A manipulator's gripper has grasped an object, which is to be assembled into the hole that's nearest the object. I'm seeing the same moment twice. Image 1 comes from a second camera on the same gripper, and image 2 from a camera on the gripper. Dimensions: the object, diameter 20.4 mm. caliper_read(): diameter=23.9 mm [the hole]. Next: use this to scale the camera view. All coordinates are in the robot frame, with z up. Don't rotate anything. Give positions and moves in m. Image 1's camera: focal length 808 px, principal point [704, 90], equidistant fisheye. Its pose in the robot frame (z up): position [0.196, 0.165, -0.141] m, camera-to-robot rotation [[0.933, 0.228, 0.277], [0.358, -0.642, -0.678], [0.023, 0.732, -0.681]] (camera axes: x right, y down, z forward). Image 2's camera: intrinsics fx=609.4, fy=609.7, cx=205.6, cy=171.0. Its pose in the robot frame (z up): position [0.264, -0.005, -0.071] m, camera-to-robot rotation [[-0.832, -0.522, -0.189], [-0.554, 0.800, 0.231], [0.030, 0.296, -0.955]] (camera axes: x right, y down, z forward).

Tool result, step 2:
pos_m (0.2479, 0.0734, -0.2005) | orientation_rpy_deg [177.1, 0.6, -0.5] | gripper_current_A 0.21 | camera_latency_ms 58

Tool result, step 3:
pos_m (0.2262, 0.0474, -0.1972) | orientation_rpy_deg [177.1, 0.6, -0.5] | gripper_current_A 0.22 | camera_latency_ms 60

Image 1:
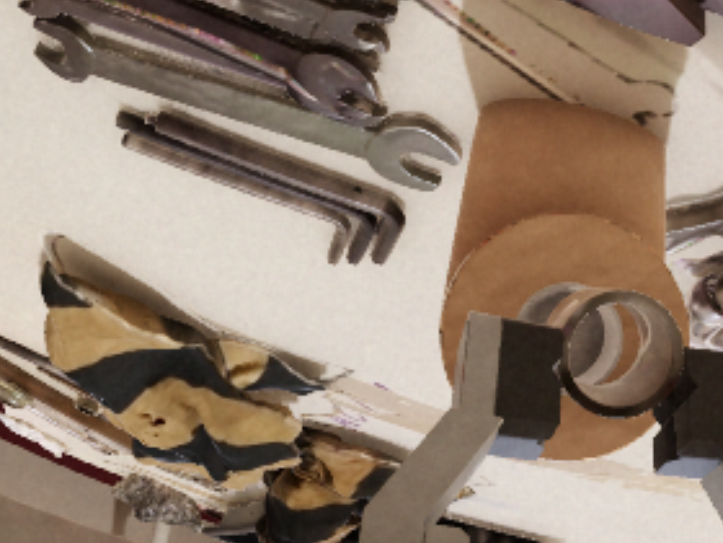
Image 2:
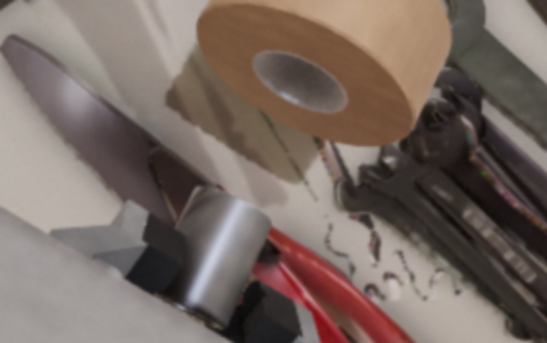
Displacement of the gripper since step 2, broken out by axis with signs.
(-0.0217, -0.0260, 0.0033)

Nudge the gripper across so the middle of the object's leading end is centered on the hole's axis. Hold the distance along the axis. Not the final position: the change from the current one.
(0.0008, -0.0009, 0.0017)
